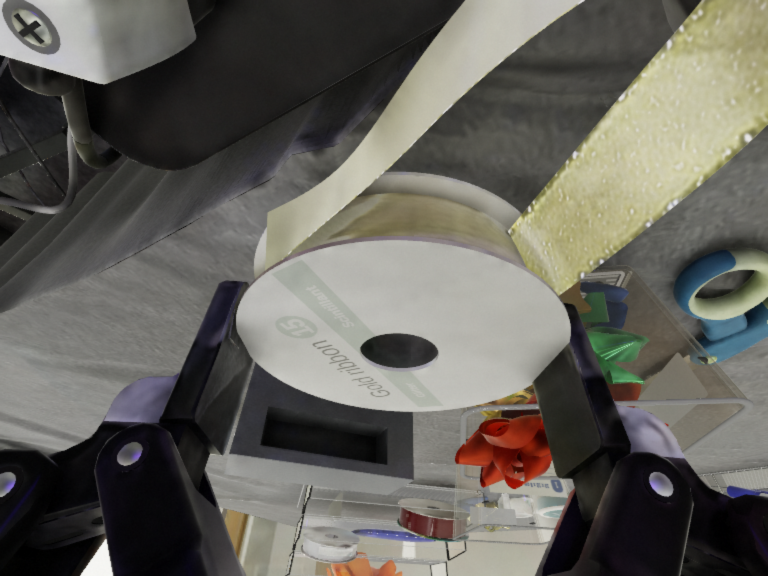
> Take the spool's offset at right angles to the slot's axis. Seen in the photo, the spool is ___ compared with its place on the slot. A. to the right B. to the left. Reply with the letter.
B

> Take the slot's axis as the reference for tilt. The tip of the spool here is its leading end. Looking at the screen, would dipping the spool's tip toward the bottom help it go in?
Yes

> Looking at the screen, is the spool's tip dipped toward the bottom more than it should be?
No

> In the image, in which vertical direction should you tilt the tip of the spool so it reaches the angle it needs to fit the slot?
Down

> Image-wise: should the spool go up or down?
Up

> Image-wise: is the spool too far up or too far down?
Too far down
